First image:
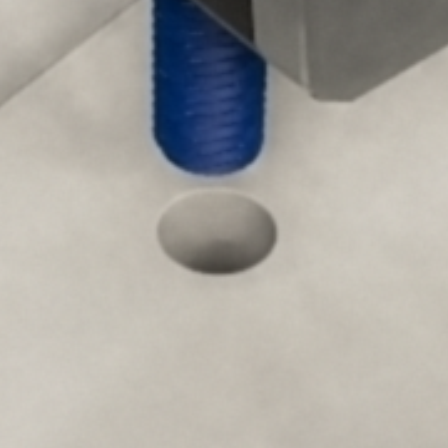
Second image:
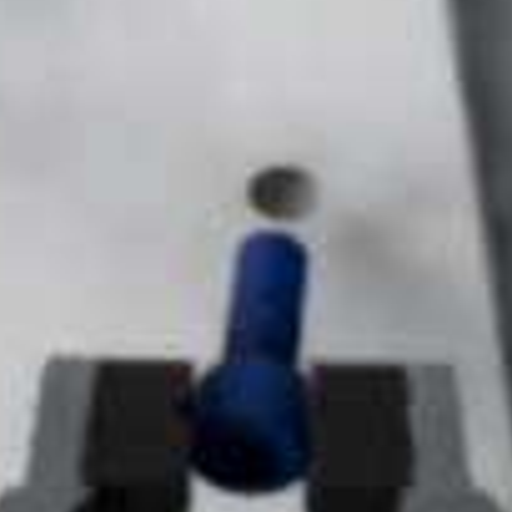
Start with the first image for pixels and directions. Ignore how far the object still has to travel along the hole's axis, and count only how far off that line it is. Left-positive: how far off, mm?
0.9 mm
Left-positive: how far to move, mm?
-0.9 mm
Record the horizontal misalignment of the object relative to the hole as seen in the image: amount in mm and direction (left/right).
0.9 mm left
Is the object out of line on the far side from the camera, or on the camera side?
On the camera side, 1.6 mm.
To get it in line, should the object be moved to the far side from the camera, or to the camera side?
To the far side from the camera, 1.6 mm.
